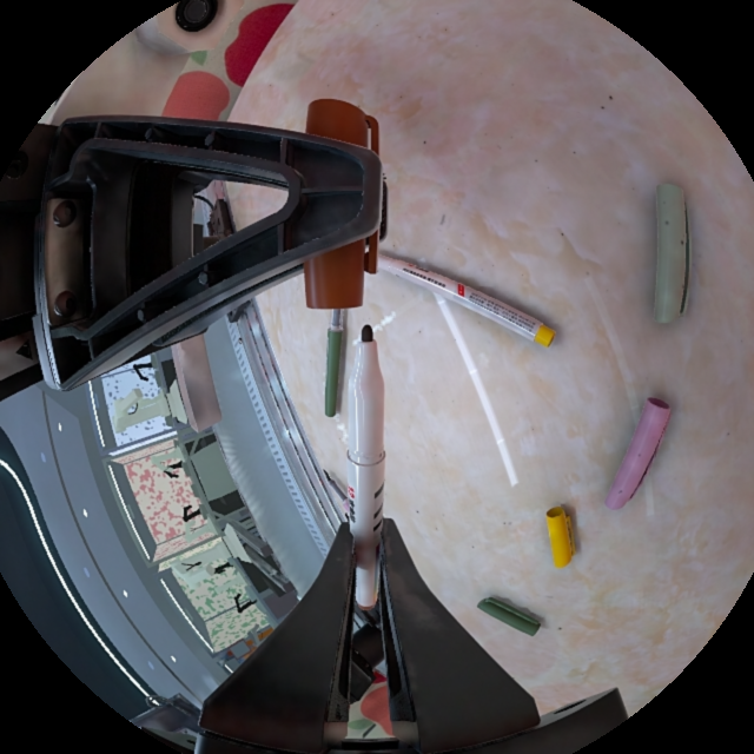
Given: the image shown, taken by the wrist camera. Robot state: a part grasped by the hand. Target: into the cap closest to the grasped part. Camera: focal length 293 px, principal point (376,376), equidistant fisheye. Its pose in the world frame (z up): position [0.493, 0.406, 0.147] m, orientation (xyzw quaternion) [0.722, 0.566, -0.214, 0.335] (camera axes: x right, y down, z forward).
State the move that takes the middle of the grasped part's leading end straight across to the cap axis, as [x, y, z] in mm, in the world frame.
[-0.7, -1.7, 6.9]

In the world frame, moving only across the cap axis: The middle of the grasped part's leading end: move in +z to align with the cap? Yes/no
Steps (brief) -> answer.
Move right ≈ -6.3 mm, along [0.25, 0.61, -0.75]
Move away from the camera ≈ -3.2 mm, along [-0.28, -0.69, -0.66]
z: -6.3 × -0.75 + -3.2 × -0.66 = 6.8 mm
Answer: Yes

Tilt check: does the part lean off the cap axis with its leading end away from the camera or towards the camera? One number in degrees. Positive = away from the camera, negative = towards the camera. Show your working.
Leading end at (367,324)
50 mm back along its center line: (366,498)
If it were straight, that would be at (368,508)
The difference has a component of 9.5 px away from the camera
At about 2.41 px/mm, that's 9.5 / 2.41 = 3.9 mm
Its back end leans asin(3.9 / 50) = 4° that way, so its leading end points towards the camera
Answer: -4

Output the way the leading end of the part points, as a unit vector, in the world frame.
[-0.90, 0.44, 0.04]

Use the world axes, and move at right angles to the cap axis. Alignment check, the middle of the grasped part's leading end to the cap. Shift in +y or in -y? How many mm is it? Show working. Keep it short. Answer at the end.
Move right ≈ -6.3 mm, along [0.25, 0.61, -0.75]
Move away from the camera ≈ -3.2 mm, along [-0.28, -0.69, -0.66]
y: -6.3 × 0.61 + -3.2 × -0.69 = -1.6 mm
Answer: 1.6 mm -y

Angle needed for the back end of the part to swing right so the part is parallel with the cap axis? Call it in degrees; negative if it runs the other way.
0

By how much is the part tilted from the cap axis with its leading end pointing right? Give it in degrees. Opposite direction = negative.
0

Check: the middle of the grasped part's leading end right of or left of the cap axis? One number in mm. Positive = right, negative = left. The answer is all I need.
+6.3

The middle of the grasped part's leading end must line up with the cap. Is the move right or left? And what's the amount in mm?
6.3 mm left

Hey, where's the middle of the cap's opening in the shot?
(334,306)

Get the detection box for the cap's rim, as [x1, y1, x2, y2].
[310, 303, 359, 309]

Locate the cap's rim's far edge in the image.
(336,303)

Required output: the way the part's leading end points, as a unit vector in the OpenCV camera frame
[0.02, -0.91, -0.41]

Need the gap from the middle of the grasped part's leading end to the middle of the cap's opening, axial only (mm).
4.2

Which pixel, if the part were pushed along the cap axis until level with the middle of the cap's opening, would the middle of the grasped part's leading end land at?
(367,304)

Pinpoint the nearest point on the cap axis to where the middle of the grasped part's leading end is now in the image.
(335,327)
